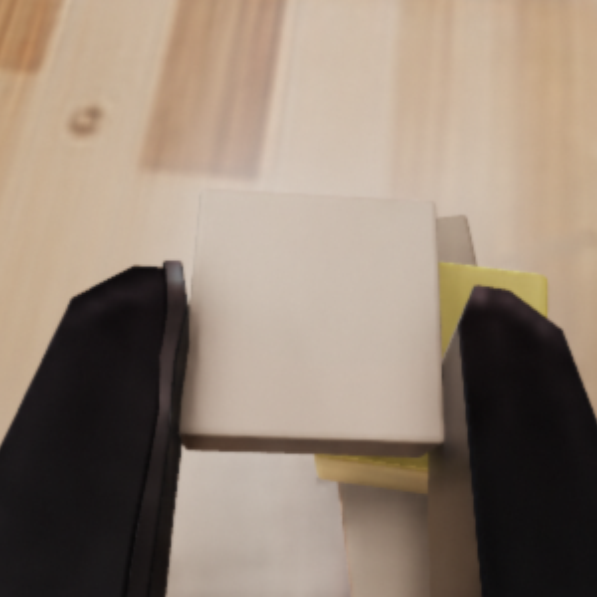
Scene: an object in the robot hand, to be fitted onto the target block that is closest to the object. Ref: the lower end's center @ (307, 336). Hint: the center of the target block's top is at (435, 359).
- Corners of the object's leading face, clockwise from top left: (203, 226), (416, 237), (422, 458), (183, 451)
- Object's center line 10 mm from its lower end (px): (314, 317)
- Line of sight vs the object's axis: 14°
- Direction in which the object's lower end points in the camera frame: [-0.10, 0.46, 0.88]
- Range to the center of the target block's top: 11.9 cm
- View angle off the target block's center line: 14°
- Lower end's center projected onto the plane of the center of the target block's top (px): (308, 340)
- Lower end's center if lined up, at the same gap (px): (437, 356)

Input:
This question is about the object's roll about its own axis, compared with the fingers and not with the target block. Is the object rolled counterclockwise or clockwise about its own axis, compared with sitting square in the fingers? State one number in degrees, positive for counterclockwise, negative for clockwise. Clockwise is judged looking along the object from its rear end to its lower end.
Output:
2

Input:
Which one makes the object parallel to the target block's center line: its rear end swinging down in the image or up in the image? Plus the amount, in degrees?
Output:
Up, 1°

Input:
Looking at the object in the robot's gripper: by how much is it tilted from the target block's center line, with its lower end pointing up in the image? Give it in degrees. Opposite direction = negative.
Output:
1

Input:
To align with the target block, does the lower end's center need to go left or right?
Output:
Right

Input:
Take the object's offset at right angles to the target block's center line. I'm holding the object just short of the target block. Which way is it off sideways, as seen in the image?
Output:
Left.

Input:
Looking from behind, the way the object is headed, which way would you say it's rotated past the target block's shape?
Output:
Counterclockwise.

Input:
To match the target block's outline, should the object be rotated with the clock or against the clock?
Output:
with

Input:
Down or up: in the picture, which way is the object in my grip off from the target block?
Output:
up

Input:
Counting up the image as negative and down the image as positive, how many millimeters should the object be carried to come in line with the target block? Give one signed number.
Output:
+3 mm

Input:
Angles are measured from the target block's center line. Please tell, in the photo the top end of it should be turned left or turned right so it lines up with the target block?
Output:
left
